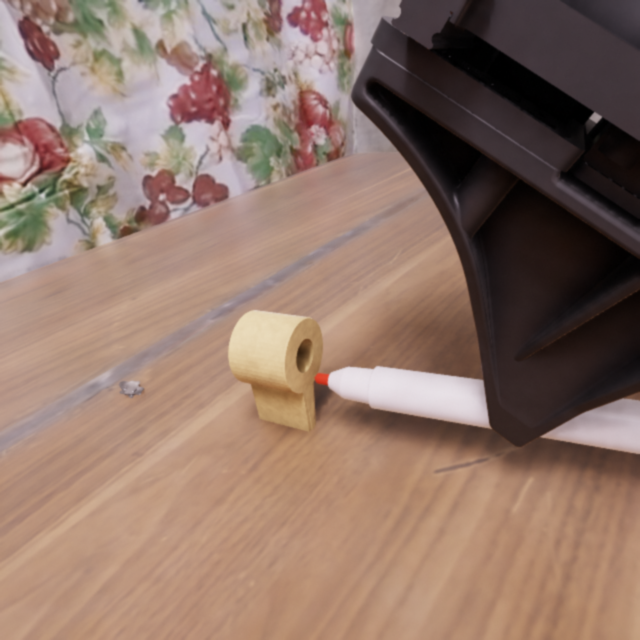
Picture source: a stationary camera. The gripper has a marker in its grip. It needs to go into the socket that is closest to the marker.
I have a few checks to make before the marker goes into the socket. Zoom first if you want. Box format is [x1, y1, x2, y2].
[260, 290, 420, 450]
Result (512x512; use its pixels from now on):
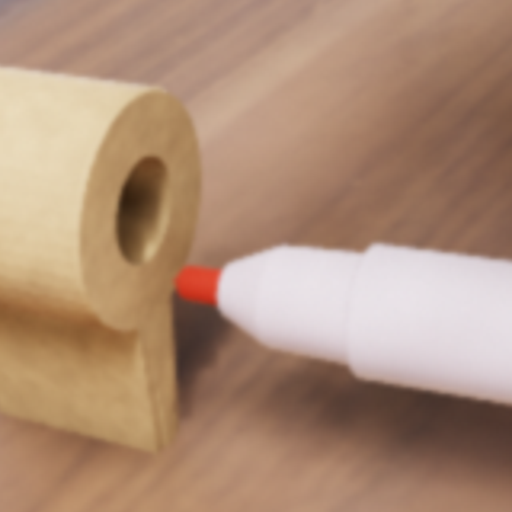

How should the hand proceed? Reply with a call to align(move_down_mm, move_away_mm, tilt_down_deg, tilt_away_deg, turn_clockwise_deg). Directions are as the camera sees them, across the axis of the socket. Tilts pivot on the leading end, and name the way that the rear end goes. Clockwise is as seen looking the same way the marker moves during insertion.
align(-8.2, -5.1, 2, -1, 0)
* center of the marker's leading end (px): (172, 280)
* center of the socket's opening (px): (144, 210)
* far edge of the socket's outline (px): (169, 216)
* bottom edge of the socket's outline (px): (134, 265)
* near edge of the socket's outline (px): (117, 204)
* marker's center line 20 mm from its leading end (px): (314, 302)
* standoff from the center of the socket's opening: 3.3 mm
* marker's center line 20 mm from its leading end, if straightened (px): (312, 307)
